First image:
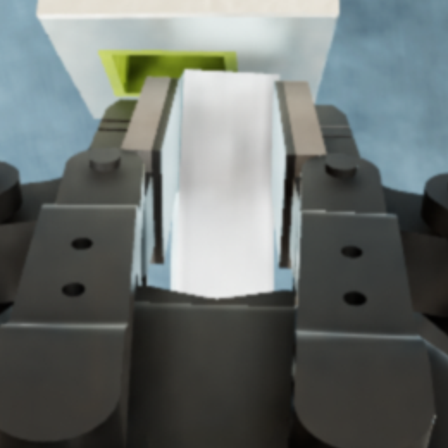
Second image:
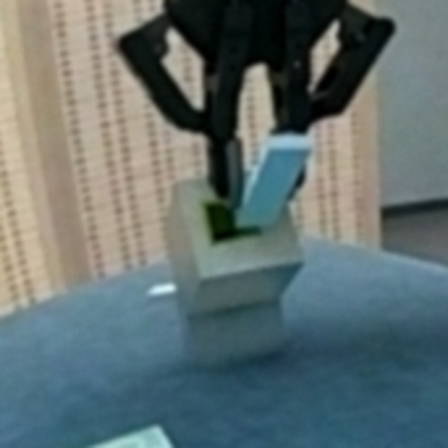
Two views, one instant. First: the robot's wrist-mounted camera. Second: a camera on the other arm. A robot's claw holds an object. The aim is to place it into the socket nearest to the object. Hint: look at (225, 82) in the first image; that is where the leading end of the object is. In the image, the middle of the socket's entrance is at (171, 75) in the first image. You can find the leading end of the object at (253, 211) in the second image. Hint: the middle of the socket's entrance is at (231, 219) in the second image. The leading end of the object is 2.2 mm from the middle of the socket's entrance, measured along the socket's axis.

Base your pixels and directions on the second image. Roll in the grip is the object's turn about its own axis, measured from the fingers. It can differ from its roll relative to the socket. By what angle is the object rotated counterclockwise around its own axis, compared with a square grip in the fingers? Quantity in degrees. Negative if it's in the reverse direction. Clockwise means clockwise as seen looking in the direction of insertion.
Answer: -9

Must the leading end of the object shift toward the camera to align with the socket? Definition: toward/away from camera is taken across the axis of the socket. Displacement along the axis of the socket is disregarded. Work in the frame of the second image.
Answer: Yes

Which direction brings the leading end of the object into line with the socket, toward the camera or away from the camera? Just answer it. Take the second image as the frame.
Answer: Toward

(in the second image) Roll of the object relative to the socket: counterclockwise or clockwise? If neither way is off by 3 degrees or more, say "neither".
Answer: Clockwise

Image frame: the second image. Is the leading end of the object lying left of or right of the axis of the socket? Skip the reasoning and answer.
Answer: Right

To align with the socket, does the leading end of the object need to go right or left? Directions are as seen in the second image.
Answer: Left

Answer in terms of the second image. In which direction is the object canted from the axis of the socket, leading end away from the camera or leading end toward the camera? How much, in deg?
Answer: Toward, 1 degree
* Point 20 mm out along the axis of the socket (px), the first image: (169, 164)
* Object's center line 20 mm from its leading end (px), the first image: (225, 172)
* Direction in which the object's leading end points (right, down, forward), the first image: [0.00, -0.94, 0.35]
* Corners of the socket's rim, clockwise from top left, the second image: (203, 204), (248, 197), (258, 235), (213, 242)
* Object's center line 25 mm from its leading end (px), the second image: (264, 189)
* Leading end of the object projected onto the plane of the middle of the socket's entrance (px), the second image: (252, 213)
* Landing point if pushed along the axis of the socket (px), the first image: (225, 72)
